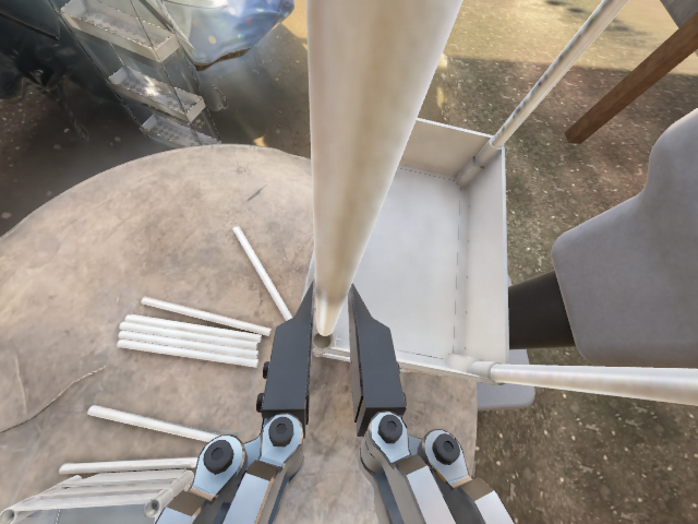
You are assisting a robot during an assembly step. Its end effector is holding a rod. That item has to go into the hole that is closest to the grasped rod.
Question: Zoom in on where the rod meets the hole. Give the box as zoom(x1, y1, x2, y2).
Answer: zoom(280, 270, 390, 380)
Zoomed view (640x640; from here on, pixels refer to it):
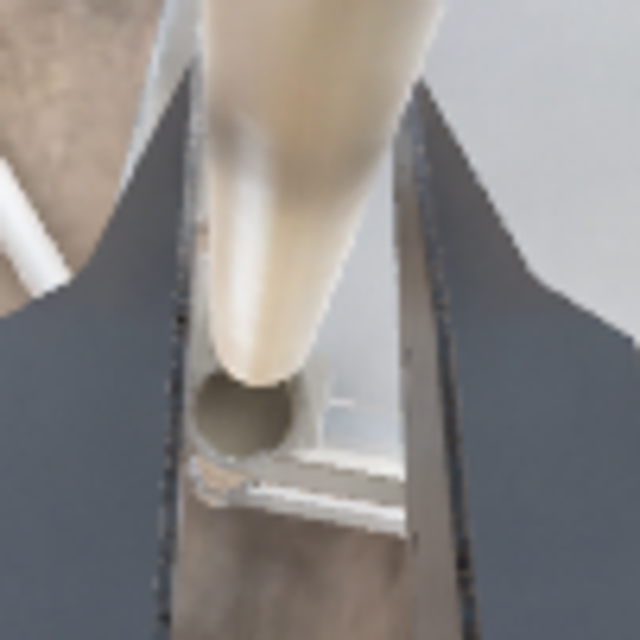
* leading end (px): (262, 334)
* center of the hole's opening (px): (245, 405)
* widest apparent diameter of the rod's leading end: 102 px
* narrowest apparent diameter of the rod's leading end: 99 px
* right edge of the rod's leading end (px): (312, 334)
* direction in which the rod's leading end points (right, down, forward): [-0.10, 0.36, 0.93]

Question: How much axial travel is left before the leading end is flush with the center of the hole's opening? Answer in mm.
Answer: Can't tell exactly from nearly end-on: probably 0 to 10 mm. A look from the side would settle it.
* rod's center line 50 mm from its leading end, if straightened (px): (278, 286)
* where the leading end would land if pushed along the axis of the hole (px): (262, 335)

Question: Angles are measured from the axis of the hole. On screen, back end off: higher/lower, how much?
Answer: Higher, 2°

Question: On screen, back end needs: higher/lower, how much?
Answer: Lower, 2°

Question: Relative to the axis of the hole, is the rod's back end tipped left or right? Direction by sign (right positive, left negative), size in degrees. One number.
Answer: -1

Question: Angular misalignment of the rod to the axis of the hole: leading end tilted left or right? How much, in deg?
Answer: right, 1°

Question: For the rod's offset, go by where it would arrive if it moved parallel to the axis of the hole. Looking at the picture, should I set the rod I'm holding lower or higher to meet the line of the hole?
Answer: lower
